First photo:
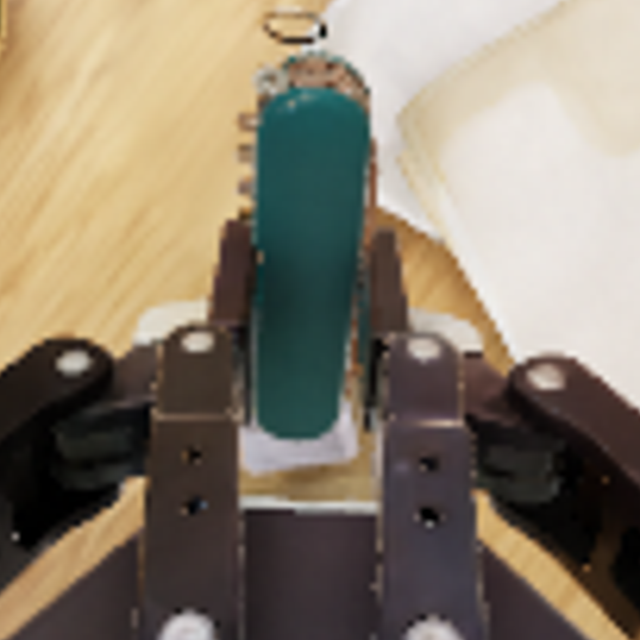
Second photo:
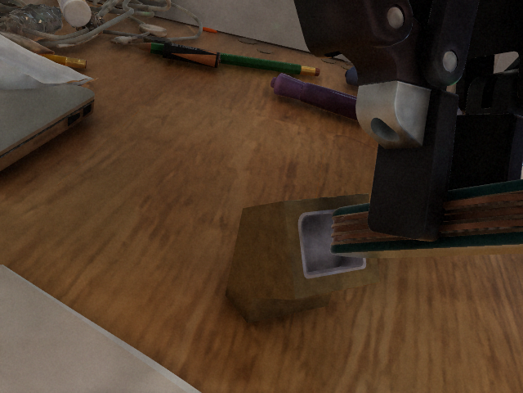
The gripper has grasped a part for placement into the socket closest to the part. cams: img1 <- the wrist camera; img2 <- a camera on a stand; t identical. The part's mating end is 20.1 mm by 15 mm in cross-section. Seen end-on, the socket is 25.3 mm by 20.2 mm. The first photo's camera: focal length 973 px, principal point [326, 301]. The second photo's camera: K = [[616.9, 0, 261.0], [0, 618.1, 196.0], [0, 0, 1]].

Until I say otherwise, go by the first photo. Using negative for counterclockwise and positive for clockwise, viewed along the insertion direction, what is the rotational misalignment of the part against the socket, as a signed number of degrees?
+12°
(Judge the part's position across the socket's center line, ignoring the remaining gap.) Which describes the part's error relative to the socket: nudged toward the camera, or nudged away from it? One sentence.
It's nudged toward the camera.
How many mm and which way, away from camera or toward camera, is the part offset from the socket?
2.0 mm toward the camera.
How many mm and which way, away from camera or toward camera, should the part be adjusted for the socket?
2.0 mm away from the camera.
